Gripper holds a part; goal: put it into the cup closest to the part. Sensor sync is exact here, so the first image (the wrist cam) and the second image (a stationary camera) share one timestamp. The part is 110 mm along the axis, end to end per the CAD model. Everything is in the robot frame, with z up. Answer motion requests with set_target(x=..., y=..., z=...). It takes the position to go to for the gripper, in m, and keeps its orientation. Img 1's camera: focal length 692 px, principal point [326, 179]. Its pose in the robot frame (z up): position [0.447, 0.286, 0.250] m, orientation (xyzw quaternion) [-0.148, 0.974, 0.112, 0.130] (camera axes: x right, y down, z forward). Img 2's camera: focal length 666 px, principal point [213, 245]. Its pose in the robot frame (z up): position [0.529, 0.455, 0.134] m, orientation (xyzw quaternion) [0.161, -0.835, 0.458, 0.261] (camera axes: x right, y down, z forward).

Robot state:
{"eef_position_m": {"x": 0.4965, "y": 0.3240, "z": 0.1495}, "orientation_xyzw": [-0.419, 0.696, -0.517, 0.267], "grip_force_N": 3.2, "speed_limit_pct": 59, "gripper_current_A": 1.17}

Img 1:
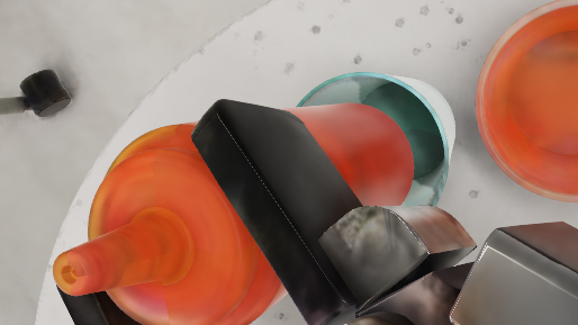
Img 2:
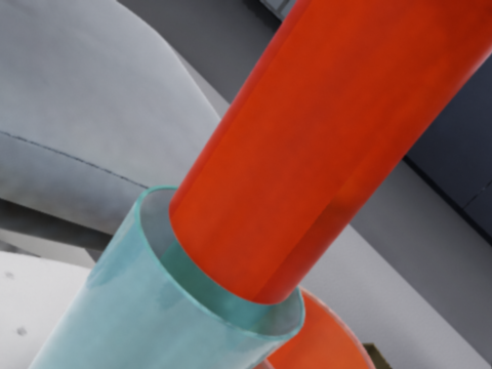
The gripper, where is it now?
{"x": 0.4965, "y": 0.3240, "z": 0.1495}

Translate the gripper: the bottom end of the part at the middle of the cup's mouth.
set_target(x=0.4953, y=0.3227, z=0.1463)
